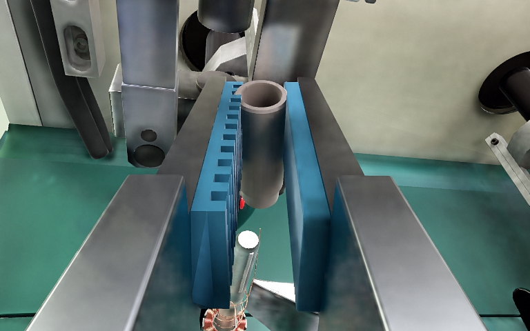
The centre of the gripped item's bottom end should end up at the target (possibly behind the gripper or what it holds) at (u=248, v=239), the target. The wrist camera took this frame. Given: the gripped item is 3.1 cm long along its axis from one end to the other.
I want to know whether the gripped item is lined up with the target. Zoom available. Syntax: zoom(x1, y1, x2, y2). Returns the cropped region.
zoom(150, 90, 380, 320)
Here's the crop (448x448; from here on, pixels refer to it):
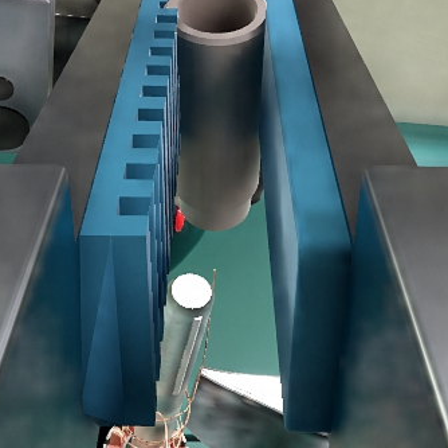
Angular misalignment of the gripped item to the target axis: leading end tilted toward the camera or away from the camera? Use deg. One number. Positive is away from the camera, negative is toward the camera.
+2
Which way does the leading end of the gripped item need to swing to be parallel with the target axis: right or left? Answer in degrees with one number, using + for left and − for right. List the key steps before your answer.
Leading end at [214, 203]
30 mm back along its center line: [216, 12]
If it were straight, that would be at [265, 16]
The difference has a component of 48.2 px left
At about 9.77 px/mm, that's 48.2 / 9.77 = 4.9 mm
Its back end leans asin(4.9 / 30) = 9° that way, so its leading end points right
=> +9
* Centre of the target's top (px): [191, 290]
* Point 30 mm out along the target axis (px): [228, 152]
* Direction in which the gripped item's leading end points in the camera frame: [-0.01, 0.70, 0.71]
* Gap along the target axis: 20.7 mm
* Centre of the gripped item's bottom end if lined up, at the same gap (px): [215, 201]
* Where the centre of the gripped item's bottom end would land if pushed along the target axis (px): [190, 291]
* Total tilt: 10°
